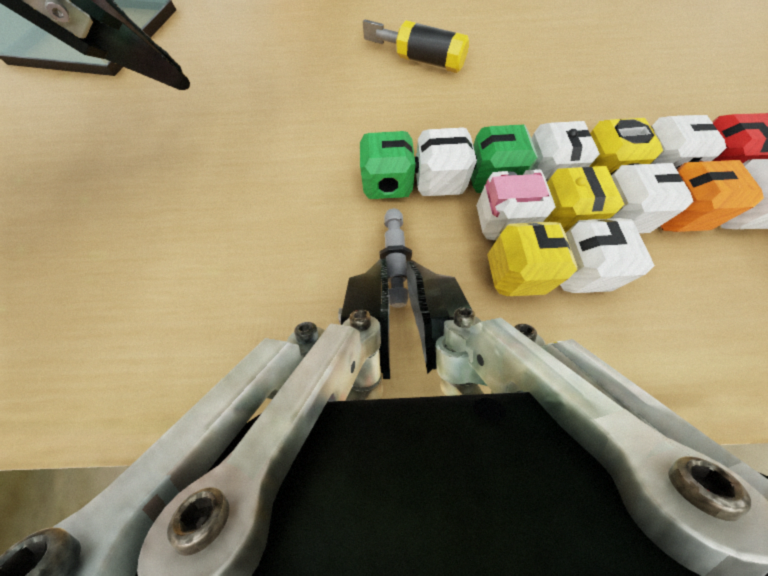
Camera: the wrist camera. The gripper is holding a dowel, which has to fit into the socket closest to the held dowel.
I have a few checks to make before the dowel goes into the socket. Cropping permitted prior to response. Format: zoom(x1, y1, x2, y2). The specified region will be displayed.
zoom(330, 170, 460, 300)
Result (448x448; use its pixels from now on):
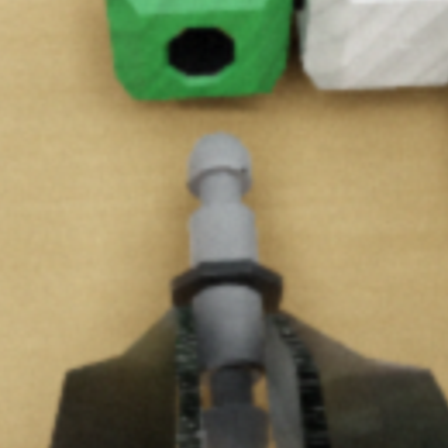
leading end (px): (218, 147)
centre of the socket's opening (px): (201, 55)
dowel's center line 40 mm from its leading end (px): (231, 384)
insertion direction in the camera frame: [-0.04, -0.93, 0.36]
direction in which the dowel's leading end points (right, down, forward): [-0.03, -0.93, 0.38]
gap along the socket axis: 16 mm
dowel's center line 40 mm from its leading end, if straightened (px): (233, 385)
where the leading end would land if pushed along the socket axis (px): (212, 64)
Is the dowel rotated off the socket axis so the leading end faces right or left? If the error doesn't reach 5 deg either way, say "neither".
neither
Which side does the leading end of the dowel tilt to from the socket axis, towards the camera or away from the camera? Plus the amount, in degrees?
away, 1 deg
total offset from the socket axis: 3 mm
